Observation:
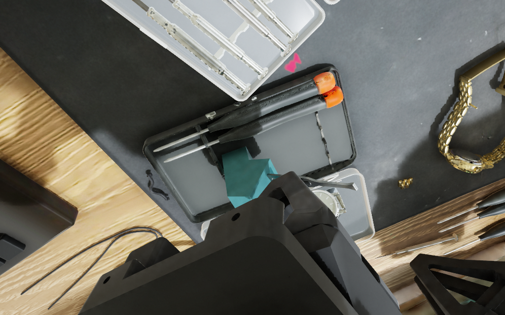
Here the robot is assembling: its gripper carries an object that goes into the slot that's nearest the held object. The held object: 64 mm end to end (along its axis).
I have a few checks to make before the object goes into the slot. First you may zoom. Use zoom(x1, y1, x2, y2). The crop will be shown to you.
zoom(220, 120, 320, 220)
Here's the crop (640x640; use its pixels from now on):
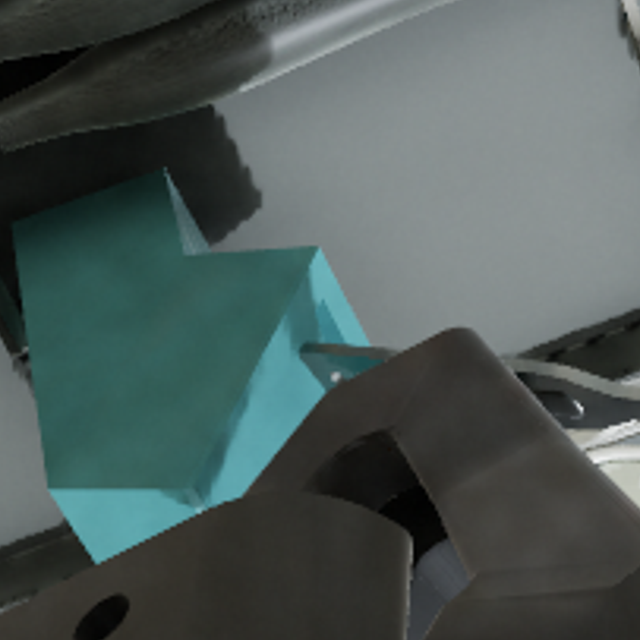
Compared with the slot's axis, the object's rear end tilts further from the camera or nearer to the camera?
nearer
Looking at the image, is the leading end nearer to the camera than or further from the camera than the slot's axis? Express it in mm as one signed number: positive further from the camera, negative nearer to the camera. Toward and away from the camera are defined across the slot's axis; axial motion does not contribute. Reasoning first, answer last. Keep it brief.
Leading end at [317, 373], slot at [334, 341]
Gap along the axis ≈ 1.4 mm
Pushed straight in, it lands at [304, 373]
Its miss has a component of 31.3 px nearer to the camera
Scale that way ≈ 5.75 px/mm
Offset = 31.3 / 5.75 = 5.4 mm
Answer: -5.4
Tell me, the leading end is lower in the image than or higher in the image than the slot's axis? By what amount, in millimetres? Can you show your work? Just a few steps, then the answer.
Leading end at [317, 373], slot at [334, 341]
Gap along the axis ≈ 1.4 mm
Pushed straight in, it lands at [304, 373]
Its miss has a component of 30.6 px toward the bottom of the picture
Scale that way ≈ 11.02 px/mm
Offset = 30.6 / 11.02 = 2.8 mm
Answer: lower, 2.8 mm
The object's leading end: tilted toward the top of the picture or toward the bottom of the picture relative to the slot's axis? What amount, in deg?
up, 4°
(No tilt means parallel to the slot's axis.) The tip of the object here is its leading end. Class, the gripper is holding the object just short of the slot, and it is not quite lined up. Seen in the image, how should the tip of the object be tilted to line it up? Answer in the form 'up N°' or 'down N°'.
down 4°
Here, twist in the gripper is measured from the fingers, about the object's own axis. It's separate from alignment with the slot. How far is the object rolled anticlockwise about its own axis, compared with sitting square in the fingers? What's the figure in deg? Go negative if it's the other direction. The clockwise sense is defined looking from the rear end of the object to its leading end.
0
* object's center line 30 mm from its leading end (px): [533, 394]
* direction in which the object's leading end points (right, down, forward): [-0.52, -0.01, 0.85]
